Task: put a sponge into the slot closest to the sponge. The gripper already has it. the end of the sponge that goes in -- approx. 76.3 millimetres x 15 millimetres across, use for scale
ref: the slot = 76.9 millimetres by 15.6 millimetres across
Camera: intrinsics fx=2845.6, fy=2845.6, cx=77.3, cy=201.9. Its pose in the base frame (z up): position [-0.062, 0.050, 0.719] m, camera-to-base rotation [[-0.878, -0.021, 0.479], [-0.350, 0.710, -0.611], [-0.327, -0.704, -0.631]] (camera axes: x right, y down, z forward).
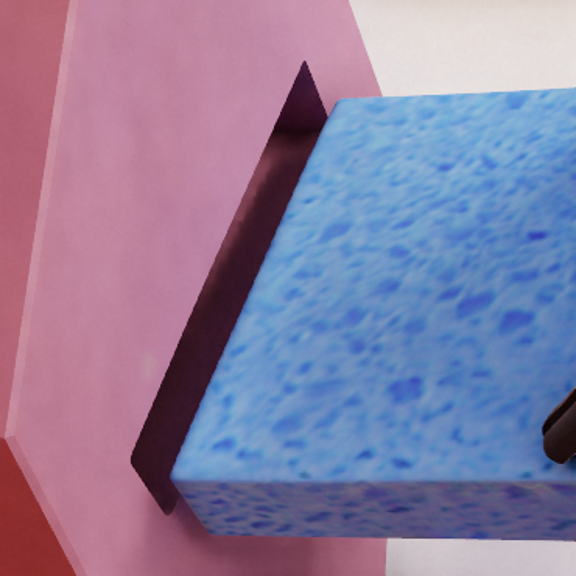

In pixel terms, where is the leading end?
(267, 311)
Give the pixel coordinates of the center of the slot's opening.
(237, 282)
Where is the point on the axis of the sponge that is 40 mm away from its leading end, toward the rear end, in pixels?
(535, 307)
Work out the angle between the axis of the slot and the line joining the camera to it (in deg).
65°
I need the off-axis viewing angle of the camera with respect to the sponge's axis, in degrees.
64°
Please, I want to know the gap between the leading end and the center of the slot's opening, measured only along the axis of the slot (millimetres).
2.1 mm
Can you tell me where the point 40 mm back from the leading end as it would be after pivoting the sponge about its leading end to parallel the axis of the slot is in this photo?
(537, 323)
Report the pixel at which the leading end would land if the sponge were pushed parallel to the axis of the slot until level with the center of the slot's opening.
(253, 310)
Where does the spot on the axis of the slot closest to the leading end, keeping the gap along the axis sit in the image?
(251, 283)
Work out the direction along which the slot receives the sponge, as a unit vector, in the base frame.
[1.00, 0.00, 0.00]
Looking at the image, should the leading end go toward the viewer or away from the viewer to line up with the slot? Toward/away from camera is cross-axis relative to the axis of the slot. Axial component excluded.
Toward
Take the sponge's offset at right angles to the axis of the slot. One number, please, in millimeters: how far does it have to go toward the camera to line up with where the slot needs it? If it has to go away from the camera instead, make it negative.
+5.6 mm
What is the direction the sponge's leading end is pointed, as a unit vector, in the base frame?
[1.00, 0.03, -0.05]
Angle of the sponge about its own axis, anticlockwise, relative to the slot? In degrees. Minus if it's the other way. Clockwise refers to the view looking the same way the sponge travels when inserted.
-2
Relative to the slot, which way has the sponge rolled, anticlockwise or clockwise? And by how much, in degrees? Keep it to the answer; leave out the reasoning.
Clockwise, 2°
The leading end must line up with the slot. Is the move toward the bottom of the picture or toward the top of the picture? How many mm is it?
Up, 3.9 mm
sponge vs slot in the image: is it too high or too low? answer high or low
low
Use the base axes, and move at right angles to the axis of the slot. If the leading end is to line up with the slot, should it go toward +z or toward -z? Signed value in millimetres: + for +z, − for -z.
6.8
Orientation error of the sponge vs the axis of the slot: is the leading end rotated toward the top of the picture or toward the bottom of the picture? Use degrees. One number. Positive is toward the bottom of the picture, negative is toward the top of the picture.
3
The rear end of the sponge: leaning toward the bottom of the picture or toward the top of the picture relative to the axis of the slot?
Up
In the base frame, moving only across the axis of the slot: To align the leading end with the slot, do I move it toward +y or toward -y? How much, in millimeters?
+y, 0.9 mm
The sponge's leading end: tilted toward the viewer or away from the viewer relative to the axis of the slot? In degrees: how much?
Away, 1°
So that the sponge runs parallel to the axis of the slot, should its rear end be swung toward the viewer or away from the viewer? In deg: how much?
Away, 1°
